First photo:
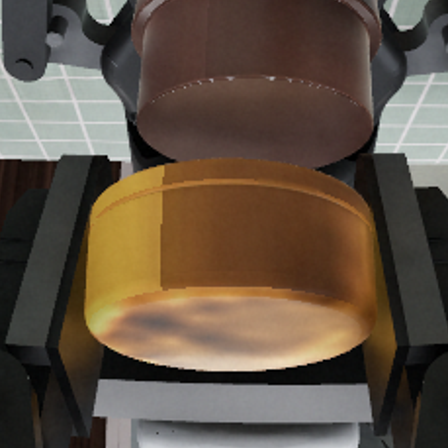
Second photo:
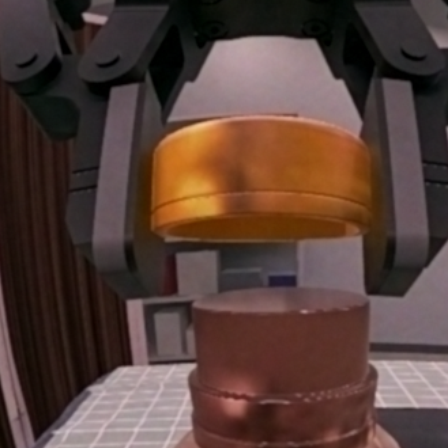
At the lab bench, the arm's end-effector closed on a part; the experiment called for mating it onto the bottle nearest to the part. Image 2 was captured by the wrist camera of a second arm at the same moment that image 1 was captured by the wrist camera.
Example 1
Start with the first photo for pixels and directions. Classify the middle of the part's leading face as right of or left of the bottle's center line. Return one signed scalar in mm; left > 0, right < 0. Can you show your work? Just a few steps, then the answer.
Leading end at (230, 226), bottle at (254, 133)
Gap along the axis ≈ 13.2 mm
Pushed straight on, it lands at (232, 141)
Its miss has a component of 22.0 px left
Scale that way ≈ 6.82 px/mm
Offset = 22.0 / 6.82 = 3.2 mm
Final answer: 3.2
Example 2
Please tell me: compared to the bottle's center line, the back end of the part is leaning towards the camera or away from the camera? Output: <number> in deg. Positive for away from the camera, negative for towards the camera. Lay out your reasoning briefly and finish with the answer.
If it were straight, the part would be seen about 73° from end-on
It's seen about 65° from end-on
Its back end leans 73 - 65 = 8° towards the camera, so its leading end points away from the camera
Final answer: -8
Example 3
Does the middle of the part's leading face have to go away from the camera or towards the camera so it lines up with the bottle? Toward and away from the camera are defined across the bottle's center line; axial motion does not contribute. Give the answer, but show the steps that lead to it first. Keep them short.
The first photo: leading end at (230, 226), bottle at (254, 133)
The second photo: leading end at (261, 230), bottle at (280, 296)
Let g be the gap along the axis, d the offset away from the first photo's camera, and s the offset to the right in the first photo
s ≈ -3.2 mm
In the first photo it looks 13.2 mm out along the axis: 0.91 g + 0.41 d + 0.01 s = 13.2
In the second photo it looks 12.7 mm out along the axis: 0.99 g - 0.13 d = 12.7
Solving: g = 13.2 mm, d = 2.9 mm
Final answer: Towards
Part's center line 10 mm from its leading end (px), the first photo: (230, 293)
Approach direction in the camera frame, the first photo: [0.00, -0.89, 0.45]
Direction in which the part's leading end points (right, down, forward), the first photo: [-0.02, -0.83, 0.56]
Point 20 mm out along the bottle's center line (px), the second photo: (279, 195)
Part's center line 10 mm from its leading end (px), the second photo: (261, 179)
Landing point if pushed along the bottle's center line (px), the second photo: (263, 298)
